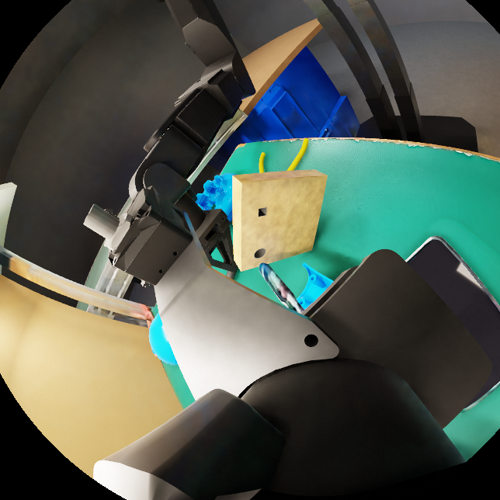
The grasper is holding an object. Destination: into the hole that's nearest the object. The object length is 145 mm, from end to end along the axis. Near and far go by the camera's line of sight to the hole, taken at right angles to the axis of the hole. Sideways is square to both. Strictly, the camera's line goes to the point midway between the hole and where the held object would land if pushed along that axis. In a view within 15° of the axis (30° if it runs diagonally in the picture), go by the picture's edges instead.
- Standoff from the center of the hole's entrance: 10.7 mm
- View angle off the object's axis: 49°
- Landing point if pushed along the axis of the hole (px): (256, 258)
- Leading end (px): (261, 264)
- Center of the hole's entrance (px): (259, 253)
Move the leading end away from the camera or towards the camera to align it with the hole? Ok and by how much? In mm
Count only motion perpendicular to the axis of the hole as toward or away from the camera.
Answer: Towards, 3.7 mm
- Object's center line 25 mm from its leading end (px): (273, 280)
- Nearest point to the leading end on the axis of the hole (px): (264, 259)
